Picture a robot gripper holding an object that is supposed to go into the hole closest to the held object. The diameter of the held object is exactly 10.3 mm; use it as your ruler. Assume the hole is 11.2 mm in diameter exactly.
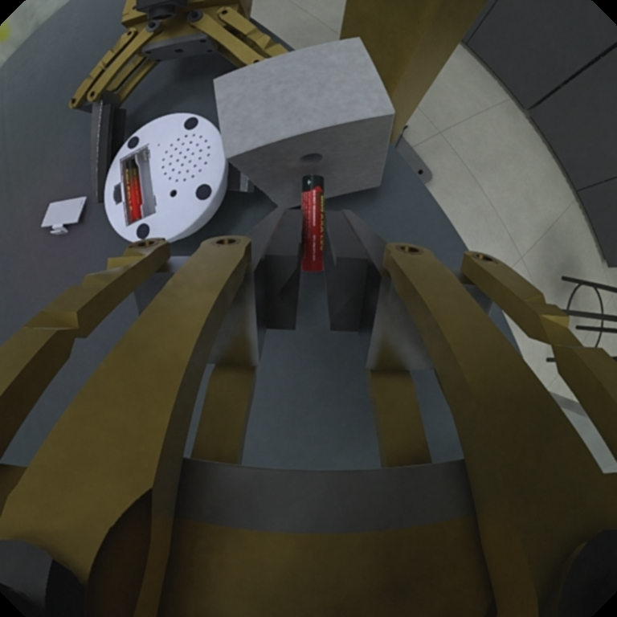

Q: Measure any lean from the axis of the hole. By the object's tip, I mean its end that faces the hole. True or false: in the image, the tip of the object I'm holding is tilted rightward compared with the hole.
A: True
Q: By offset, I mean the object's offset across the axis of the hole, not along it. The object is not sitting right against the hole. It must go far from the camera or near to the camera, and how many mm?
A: Near to the camera, by 8.1 mm.
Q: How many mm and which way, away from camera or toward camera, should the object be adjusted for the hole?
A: 8.1 mm toward the camera.
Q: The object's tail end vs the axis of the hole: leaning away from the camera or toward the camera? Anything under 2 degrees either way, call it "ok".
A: away
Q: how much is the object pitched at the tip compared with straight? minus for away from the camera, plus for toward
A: +9.1°
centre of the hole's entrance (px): [310, 159]
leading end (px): [312, 175]
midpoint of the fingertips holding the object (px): [313, 232]
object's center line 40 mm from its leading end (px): [312, 261]
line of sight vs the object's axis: 76.9 degrees
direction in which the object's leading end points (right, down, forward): [0.01, -0.97, -0.23]
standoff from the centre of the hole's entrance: 4.3 mm
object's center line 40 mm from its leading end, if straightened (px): [333, 258]
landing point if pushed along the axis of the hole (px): [310, 167]
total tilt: 16.8 degrees
